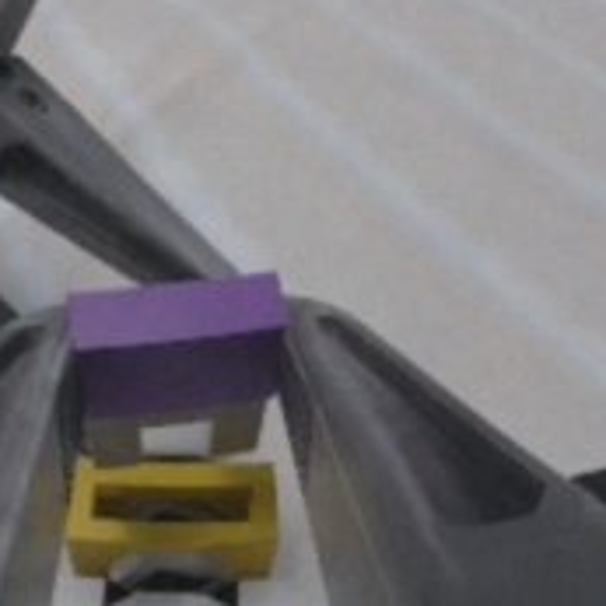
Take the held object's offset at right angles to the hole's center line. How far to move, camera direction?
4.3 mm toward the camera.

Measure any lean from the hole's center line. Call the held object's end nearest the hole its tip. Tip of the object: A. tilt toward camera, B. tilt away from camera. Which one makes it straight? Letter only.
A

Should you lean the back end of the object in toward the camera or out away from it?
away

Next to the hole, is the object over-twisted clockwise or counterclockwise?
counterclockwise

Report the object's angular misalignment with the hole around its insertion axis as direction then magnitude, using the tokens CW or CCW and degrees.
CCW 9

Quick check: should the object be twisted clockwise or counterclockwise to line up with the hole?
clockwise

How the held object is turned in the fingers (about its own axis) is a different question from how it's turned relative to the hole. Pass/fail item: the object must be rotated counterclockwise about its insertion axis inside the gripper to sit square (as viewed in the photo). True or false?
False

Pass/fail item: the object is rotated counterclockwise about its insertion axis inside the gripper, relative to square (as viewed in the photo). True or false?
True
